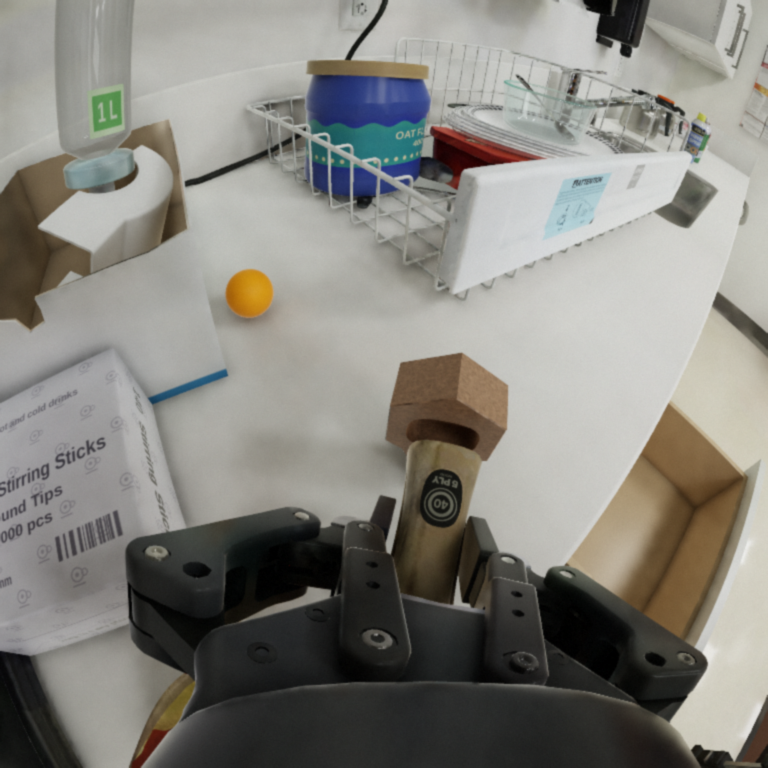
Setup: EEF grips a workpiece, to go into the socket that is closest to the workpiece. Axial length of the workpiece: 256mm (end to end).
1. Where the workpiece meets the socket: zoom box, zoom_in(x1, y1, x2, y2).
zoom_in(330, 400, 600, 670)
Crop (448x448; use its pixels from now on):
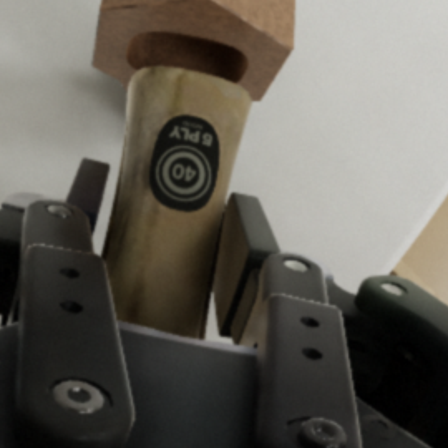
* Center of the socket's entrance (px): (186, 59)
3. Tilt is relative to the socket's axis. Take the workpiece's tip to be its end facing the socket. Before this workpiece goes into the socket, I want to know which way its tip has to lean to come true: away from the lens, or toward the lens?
Toward the lens
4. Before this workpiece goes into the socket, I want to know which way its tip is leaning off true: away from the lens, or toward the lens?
Away from the lens
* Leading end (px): (190, 94)
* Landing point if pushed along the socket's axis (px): (196, 52)
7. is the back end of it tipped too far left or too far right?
left
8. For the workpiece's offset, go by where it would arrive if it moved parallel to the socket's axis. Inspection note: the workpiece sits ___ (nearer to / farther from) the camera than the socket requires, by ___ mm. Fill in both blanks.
Nearer to, 4.7 mm
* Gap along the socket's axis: 13.5 mm
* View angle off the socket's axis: 59°
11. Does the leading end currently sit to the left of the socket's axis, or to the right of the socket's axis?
Right
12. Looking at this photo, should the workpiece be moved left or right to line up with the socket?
It should be moved left.
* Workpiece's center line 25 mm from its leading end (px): (174, 172)
